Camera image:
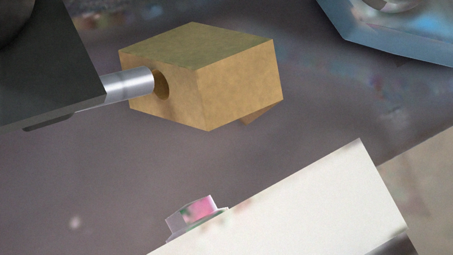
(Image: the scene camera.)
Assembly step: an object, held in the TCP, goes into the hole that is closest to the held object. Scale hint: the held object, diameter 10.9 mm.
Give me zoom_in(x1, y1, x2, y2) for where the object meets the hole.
zoom_in(90, 20, 190, 120)
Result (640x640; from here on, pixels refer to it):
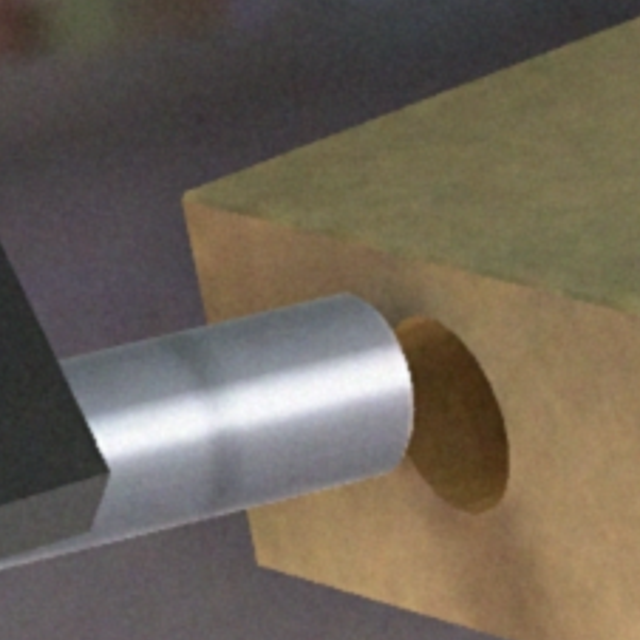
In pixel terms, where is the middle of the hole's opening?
(446, 415)
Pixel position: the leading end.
(371, 381)
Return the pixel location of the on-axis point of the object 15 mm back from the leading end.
(149, 435)
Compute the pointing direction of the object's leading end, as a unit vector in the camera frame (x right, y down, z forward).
[0.84, -0.22, 0.50]
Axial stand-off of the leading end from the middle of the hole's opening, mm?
3 mm
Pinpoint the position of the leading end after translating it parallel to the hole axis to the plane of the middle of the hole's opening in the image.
(409, 366)
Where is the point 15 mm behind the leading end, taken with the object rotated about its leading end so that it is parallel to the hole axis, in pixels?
(162, 465)
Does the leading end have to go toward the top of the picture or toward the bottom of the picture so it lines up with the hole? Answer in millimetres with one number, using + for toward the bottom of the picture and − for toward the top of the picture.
3
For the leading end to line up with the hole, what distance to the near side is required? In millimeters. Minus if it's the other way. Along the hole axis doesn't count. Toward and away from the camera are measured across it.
2
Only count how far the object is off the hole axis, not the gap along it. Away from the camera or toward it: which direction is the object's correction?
Toward the camera.
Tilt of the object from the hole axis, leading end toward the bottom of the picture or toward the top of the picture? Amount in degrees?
Down, 7.3°
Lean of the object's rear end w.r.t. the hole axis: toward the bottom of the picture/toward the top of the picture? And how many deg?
Up, 7.3°
